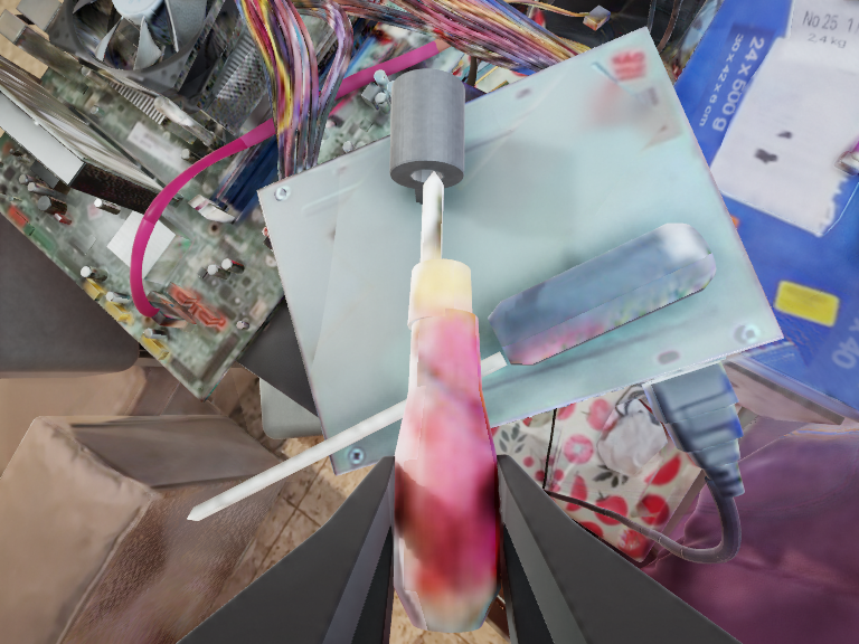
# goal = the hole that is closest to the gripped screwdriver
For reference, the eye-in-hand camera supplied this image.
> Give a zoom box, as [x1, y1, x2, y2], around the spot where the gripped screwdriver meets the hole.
[370, 130, 530, 290]
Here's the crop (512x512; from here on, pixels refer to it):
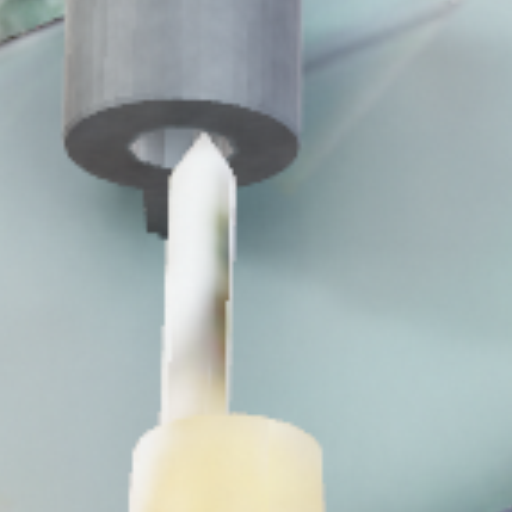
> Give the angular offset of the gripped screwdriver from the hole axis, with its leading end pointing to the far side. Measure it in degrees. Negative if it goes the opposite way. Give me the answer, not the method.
14
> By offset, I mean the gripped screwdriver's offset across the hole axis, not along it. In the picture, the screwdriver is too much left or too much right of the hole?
Too much right
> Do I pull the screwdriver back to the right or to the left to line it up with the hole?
left
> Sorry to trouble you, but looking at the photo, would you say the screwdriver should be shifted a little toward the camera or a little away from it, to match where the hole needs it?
away
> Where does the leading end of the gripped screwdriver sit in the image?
[204, 130]
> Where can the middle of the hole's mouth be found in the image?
[181, 149]
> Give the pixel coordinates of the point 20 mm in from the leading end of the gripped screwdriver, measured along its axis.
[198, 333]
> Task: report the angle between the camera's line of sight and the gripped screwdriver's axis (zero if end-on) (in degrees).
53°
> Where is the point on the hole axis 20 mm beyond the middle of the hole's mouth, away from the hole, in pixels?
[178, 359]
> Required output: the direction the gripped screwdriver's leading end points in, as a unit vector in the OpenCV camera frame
[0.03, -0.94, 0.34]
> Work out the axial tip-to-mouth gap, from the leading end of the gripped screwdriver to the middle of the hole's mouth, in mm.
2 mm
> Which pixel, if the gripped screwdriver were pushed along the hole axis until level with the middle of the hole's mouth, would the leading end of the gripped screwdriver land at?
[204, 107]
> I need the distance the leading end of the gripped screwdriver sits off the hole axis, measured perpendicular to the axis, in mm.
9 mm
